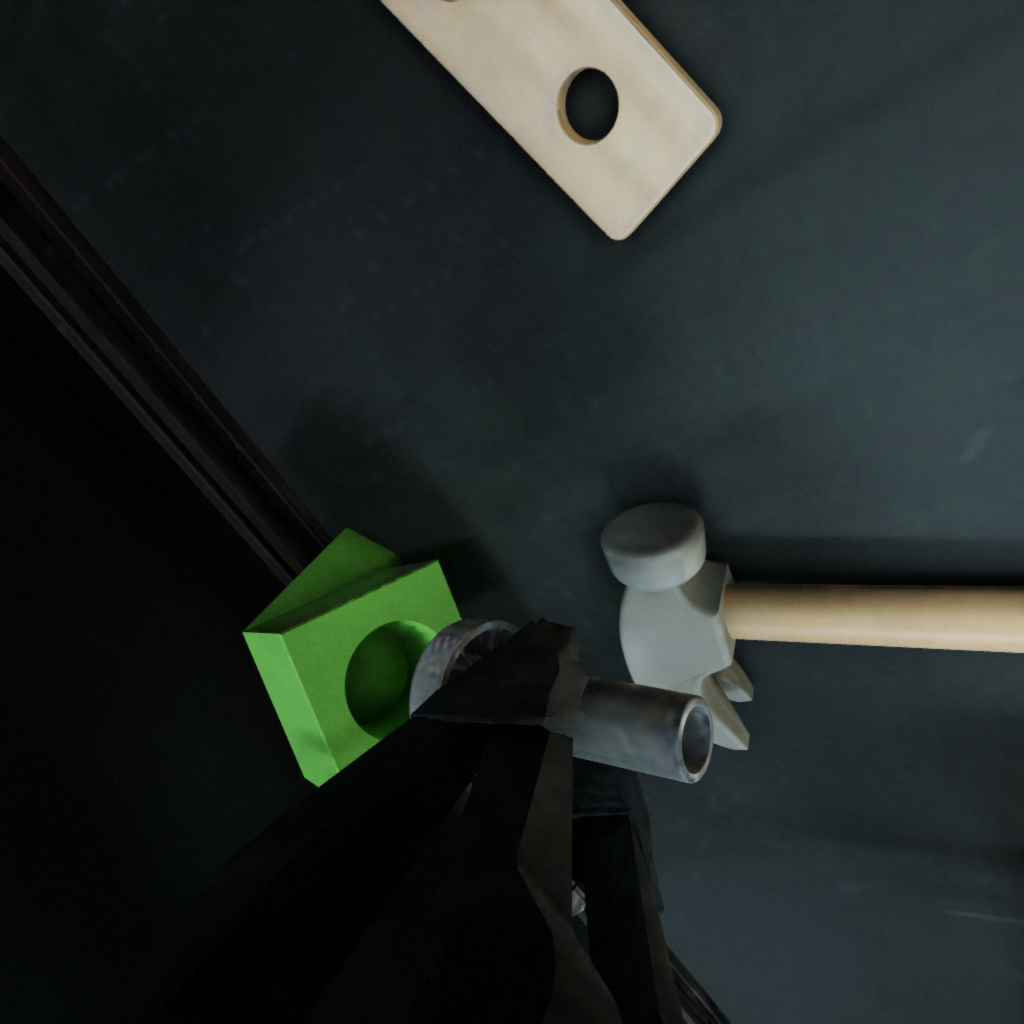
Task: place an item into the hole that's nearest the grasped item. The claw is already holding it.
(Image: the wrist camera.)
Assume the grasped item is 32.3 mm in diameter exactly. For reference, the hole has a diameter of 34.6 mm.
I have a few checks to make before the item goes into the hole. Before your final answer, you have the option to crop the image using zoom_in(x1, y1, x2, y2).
zoom_in(90, 320, 700, 930)
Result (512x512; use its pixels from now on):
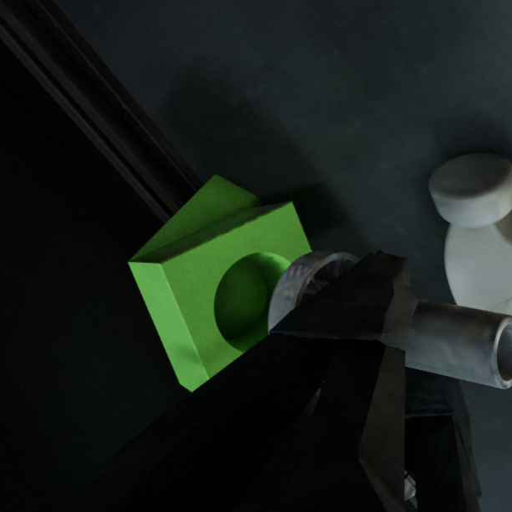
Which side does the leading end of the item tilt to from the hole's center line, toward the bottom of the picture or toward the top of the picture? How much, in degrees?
up, 1°
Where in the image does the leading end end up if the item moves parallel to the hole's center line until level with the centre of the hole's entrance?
[240, 298]
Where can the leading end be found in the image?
[311, 310]
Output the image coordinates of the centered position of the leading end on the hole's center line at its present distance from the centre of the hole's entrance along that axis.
[336, 315]
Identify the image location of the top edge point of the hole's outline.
[272, 253]
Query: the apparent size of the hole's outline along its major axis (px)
103 px
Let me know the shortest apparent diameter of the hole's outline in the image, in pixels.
90 px
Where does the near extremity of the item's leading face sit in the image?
[266, 303]
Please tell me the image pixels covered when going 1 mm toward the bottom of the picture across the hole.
3.0
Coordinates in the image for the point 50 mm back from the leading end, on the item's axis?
[482, 346]
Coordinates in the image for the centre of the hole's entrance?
[262, 302]
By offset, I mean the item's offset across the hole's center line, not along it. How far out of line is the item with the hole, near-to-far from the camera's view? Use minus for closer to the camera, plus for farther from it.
-8.1 mm
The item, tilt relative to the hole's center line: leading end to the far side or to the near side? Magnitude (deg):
near side, 15°
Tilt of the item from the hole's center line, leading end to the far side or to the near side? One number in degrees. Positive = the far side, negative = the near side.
-15
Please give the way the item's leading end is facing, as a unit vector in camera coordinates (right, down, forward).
[-0.75, 0.04, 0.66]
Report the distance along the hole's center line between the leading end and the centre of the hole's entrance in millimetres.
48.8 mm
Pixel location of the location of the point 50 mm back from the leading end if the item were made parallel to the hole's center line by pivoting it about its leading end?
[443, 333]
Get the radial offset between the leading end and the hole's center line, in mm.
8.1 mm
